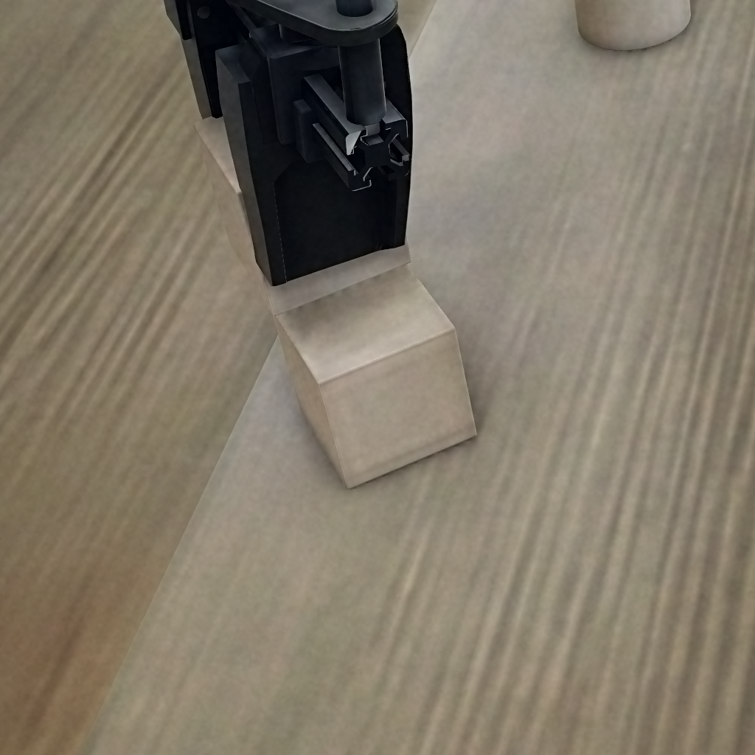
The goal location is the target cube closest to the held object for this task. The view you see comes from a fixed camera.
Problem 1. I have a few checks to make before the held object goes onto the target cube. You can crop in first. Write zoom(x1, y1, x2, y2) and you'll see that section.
zoom(100, 60, 570, 530)
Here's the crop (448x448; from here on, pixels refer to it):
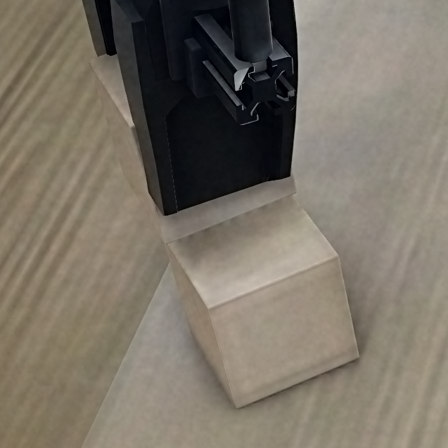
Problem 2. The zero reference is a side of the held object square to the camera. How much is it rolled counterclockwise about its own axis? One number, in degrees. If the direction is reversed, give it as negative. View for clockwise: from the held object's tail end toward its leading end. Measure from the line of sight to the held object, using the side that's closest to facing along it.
11.0
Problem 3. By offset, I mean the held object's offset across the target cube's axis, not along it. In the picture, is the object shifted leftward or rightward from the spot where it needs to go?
It's shifted leftward.
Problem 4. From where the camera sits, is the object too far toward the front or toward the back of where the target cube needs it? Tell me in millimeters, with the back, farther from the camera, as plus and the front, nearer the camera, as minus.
+8 mm
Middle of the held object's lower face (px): (208, 183)
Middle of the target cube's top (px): (247, 243)
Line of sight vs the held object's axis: 55.3°
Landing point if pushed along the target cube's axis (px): (219, 226)
